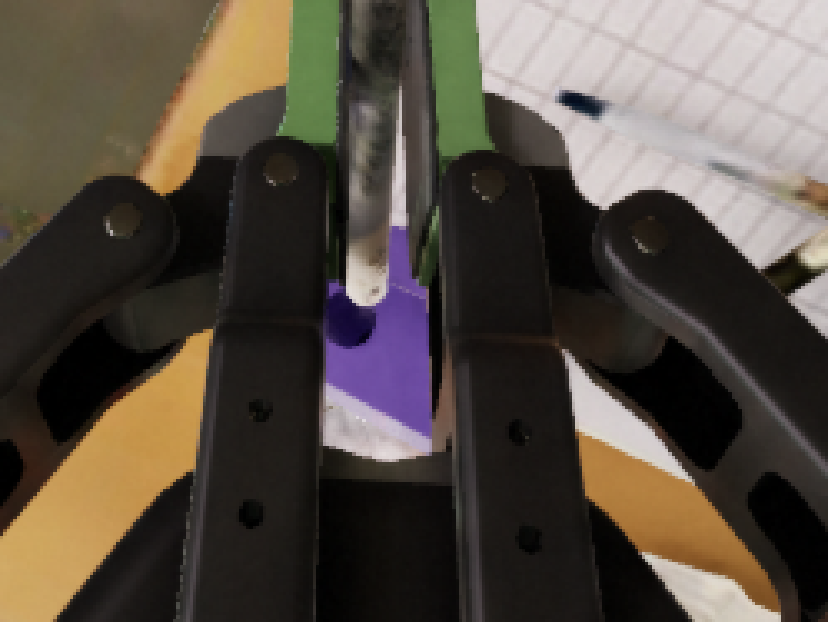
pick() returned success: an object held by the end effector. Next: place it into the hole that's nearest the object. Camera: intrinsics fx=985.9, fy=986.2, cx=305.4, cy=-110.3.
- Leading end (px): (366, 286)
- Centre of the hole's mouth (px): (348, 318)
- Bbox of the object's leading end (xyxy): [345, 267, 386, 306]
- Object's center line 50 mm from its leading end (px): (371, 146)
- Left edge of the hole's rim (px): (320, 319)
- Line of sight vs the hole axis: 17 degrees
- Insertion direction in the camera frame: [0.23, 0.58, 0.78]
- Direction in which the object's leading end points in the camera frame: [0.02, 0.77, 0.64]
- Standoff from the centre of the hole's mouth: 12.5 mm
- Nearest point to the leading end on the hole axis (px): (337, 304)
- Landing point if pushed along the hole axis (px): (376, 301)

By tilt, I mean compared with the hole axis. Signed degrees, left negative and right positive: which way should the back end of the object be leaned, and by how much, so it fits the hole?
-12°

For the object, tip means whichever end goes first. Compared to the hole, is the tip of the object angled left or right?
Left.

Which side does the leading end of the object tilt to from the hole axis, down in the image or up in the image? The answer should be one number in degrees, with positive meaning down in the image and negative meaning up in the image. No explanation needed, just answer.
14

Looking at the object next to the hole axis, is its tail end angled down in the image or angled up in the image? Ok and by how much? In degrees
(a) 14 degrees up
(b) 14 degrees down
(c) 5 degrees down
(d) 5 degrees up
a

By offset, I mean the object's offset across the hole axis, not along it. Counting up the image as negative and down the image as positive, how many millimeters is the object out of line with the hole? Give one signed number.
-3.3 mm

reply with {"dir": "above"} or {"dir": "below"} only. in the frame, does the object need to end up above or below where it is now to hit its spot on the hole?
{"dir": "below"}
